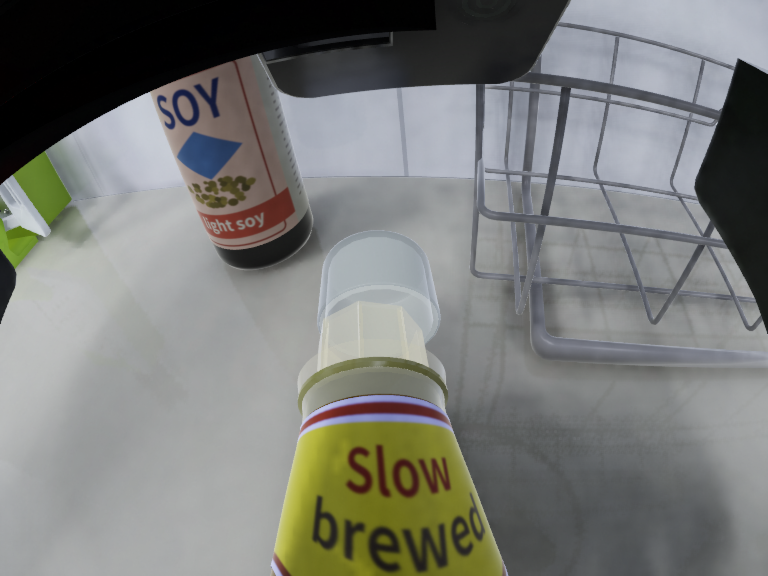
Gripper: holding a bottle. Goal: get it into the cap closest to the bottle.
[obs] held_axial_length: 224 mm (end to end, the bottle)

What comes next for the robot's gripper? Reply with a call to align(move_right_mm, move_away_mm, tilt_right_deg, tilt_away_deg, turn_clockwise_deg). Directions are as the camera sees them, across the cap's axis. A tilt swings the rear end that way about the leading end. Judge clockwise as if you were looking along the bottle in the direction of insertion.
align(2.6, -0.1, -1, 6, 0)

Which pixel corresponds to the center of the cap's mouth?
(379, 326)

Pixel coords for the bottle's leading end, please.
(369, 338)

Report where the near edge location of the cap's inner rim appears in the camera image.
(378, 288)

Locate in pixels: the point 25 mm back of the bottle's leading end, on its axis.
(375, 426)

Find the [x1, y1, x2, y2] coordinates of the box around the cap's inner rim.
[325, 289, 432, 355]

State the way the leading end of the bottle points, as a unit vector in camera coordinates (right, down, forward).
[-0.07, -0.65, 0.75]

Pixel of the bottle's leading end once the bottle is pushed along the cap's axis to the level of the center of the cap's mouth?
(369, 327)

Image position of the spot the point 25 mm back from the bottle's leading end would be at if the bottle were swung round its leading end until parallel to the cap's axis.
(373, 431)

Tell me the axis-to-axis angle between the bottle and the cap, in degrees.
6°
